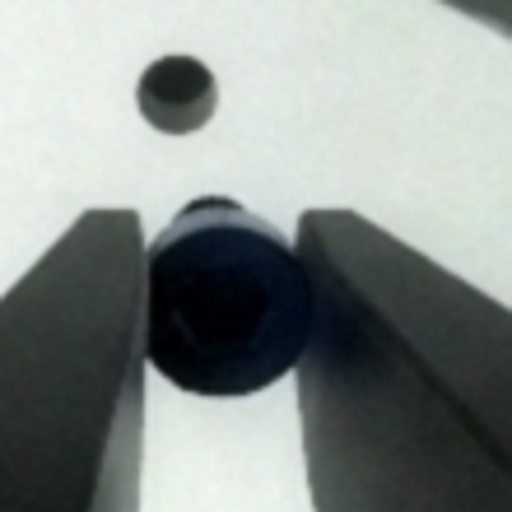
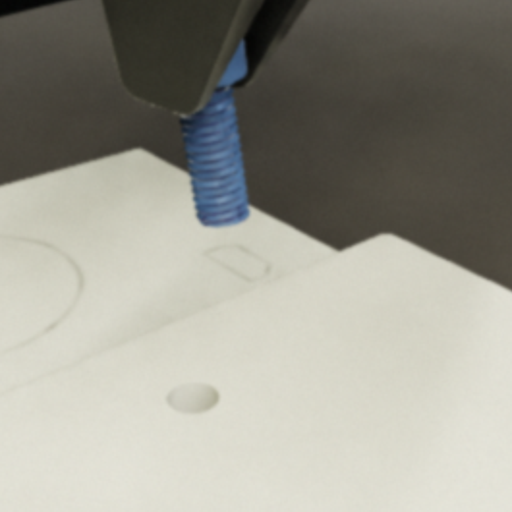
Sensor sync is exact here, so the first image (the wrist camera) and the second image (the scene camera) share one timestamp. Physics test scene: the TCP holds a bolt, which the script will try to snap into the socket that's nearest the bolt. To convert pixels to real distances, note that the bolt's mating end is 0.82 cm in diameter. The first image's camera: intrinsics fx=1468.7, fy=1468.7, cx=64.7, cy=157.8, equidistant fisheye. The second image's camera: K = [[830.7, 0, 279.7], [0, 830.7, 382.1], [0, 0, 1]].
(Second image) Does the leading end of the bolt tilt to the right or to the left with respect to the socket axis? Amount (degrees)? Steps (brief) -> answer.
Leading end at [223, 216]
10 mm back along its center line: [213, 152]
If it were straight, that would be at [222, 153]
The difference has a component of 8.6 px to the left
At about 6.9 px/mm, that's 8.6 / 6.9 = 1.2 mm
Its tail end leans asin(1.2 / 10) = 7° that way, so its leading end points to the right
Answer: 7° right
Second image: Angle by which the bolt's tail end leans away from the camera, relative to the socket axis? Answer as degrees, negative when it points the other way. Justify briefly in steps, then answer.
Leading end at [223, 216]
10 mm back along its center line: [213, 152]
If it were straight, that would be at [222, 153]
The difference has a component of 1.7 px further from the camera
At about 2.6 px/mm, that's 1.7 / 2.6 = 0.7 mm
Its tail end leans asin(0.7 / 10) = 4° that way, so its leading end points nearer to the camera
Answer: 4
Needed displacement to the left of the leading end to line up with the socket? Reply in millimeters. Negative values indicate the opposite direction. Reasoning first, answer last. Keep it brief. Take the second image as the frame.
Leading end at [223, 216], socket at [193, 396]
Gap along the axis ≈ 34.2 mm
Pushed straight in, it lands at [227, 395]
Its miss has a component of 34.2 px to the right
Scale that way ≈ 5.69 px/mm
Offset = 34.2 / 5.69 = 6.0 mm
Answer: 6.0
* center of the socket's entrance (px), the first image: [177, 94]
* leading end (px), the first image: [212, 239]
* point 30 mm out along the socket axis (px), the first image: [180, 169]
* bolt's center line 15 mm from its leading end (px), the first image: [218, 274]
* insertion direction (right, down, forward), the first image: [0.07, -0.27, 0.96]
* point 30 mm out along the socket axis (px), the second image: [184, 242]
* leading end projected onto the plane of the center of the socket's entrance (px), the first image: [203, 141]
